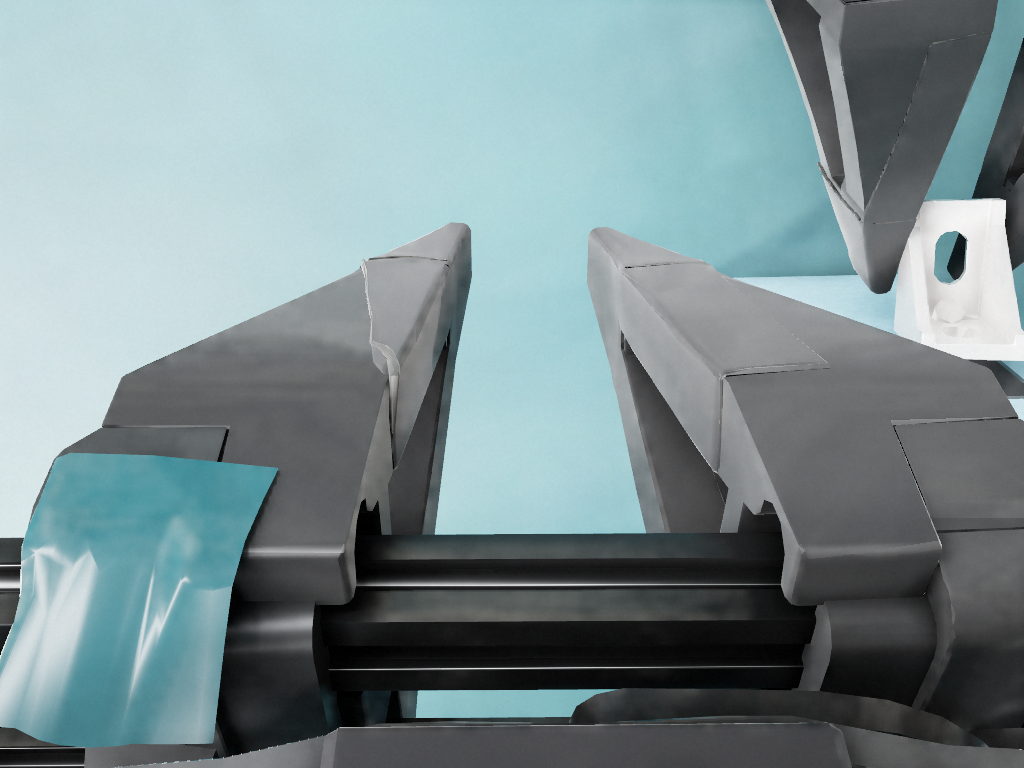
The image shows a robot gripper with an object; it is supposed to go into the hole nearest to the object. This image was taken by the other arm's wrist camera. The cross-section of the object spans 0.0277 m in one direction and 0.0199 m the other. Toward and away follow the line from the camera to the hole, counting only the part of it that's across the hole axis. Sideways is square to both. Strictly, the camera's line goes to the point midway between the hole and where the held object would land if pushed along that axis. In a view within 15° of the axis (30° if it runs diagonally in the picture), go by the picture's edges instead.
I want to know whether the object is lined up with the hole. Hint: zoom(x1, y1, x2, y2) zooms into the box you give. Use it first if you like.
zoom(704, 150, 1024, 470)
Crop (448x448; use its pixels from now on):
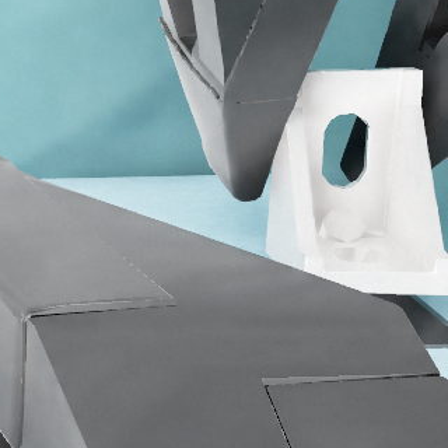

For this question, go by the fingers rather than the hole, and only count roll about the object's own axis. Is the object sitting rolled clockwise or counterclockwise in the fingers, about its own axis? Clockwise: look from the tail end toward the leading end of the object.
clockwise

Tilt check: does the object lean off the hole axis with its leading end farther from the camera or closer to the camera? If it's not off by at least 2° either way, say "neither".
closer

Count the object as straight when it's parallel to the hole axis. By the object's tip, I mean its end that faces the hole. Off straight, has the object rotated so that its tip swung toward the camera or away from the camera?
Toward the camera

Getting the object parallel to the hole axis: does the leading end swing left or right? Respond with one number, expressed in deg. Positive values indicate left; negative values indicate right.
3.8

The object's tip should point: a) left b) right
a

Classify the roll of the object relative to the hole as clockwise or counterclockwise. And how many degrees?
clockwise, 11.5°

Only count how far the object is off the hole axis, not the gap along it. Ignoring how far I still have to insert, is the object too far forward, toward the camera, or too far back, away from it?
It's too far forward.

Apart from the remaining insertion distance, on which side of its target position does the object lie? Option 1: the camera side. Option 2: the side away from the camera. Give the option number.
1

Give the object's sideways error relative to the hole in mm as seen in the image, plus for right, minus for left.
+1.1 mm

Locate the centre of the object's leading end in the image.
[354, 272]

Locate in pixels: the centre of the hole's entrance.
[341, 304]

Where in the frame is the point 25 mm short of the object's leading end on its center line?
[368, 95]

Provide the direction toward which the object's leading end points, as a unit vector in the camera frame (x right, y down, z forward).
[0.03, 0.97, 0.25]

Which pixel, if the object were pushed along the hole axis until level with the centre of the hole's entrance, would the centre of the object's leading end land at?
[348, 310]
